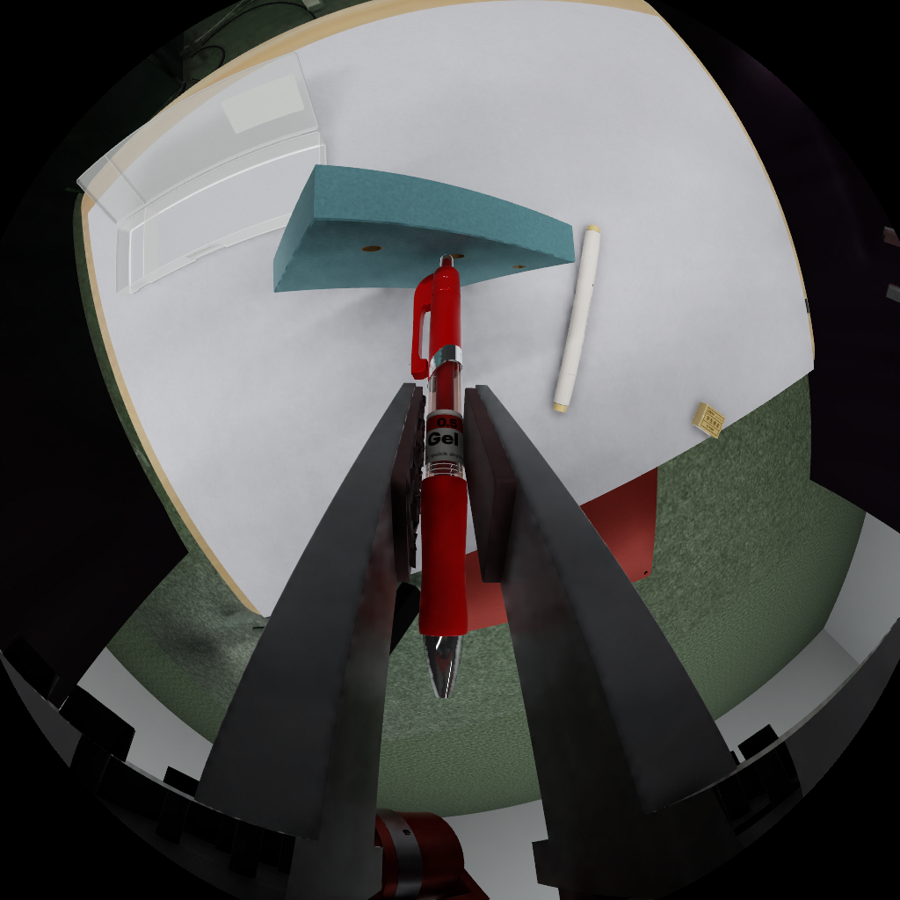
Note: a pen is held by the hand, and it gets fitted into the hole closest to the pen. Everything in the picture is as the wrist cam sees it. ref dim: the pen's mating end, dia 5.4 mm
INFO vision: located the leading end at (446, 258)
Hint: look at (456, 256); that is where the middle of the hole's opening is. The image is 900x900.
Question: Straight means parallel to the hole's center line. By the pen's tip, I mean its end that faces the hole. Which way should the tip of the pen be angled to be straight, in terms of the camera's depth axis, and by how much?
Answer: Toward the camera, 41°
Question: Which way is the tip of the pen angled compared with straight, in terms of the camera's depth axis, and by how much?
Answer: Away from the camera, 41°
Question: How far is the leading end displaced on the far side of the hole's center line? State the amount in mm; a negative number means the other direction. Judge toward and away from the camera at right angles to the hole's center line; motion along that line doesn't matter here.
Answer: -4
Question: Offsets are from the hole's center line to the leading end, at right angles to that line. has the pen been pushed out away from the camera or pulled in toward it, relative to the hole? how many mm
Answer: pulled in toward the camera, 4 mm
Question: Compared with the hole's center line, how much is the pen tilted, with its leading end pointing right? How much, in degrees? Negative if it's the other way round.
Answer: 1
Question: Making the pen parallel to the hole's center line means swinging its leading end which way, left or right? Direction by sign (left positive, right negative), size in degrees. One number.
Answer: 1
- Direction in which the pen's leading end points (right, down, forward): [0.00, -0.92, 0.40]
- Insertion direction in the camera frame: [-0.05, -0.95, -0.30]
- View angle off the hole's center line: 75°
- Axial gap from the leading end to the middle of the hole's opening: 2 mm
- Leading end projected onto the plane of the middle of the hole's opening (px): (446, 254)
